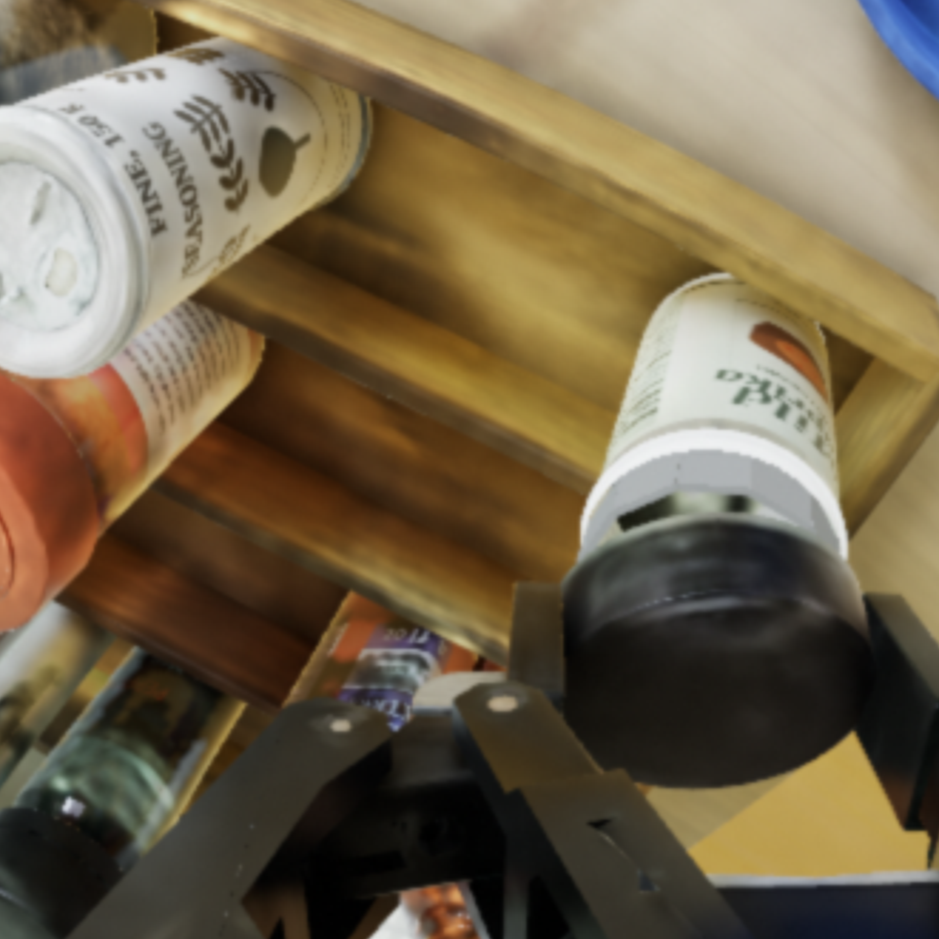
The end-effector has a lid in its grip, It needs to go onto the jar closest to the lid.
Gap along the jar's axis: 7.5 mm
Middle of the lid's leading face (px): (705,625)
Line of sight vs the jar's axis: 36°
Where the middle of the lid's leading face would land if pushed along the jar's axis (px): (708,598)
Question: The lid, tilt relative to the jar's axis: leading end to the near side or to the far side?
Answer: Near side
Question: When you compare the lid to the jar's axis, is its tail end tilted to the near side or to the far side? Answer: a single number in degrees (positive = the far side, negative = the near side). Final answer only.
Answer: 12
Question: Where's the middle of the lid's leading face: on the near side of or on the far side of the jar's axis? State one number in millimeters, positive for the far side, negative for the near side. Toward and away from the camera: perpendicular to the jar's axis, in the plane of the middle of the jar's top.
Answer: -0.4
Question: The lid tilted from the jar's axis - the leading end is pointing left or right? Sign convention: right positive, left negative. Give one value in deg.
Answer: -10
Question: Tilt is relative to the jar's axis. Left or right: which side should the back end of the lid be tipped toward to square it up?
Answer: Left
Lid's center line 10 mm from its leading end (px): (711,674)
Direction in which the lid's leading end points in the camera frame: [0.04, -0.71, 0.70]
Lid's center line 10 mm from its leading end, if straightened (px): (700,664)
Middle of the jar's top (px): (706,600)
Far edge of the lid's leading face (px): (688,718)
